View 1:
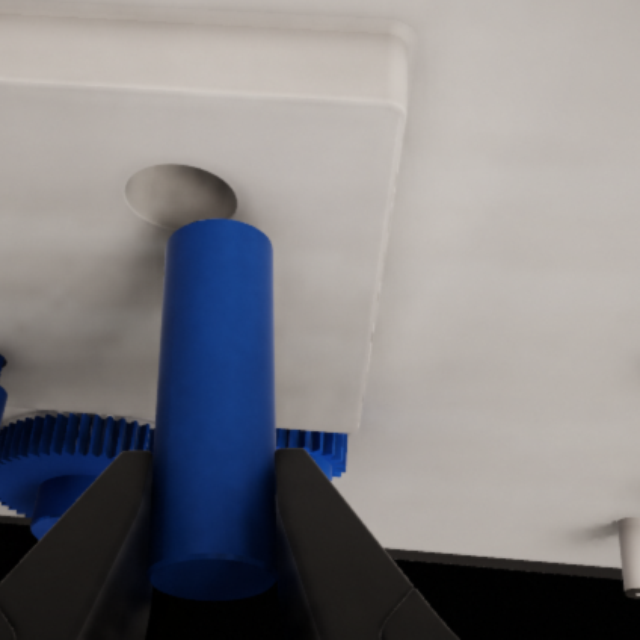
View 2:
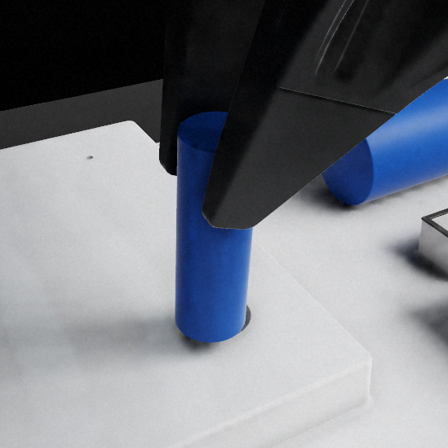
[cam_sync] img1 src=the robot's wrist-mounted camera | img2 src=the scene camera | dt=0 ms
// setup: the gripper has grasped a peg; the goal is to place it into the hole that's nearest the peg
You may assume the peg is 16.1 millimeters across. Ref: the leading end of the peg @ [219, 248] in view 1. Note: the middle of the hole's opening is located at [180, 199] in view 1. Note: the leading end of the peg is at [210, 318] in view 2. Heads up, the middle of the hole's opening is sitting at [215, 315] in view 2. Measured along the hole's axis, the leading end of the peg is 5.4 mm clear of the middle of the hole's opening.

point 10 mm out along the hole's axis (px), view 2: [214, 282]
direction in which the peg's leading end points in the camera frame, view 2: [-0.07, 0.84, 0.54]
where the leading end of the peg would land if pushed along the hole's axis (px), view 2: [211, 336]
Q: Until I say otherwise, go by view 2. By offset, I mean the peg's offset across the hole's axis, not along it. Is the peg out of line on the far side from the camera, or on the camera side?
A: On the camera side, 7.5 mm.
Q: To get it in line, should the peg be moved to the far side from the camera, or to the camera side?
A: To the far side from the camera, 7.5 mm.
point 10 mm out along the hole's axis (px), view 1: [171, 255]
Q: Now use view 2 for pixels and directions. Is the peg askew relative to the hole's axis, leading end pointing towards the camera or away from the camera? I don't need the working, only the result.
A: away
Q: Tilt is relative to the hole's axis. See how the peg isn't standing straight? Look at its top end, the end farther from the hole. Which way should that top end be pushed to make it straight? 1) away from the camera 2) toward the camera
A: 1
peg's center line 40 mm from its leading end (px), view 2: [217, 171]
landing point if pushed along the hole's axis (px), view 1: [223, 218]
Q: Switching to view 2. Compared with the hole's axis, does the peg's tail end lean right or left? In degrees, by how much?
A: right, 4°
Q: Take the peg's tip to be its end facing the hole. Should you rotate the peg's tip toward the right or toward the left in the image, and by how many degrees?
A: Toward the right, 4°
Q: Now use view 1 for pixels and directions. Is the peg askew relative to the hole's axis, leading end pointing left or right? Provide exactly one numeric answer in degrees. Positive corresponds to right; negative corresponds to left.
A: -5
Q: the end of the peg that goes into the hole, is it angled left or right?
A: left
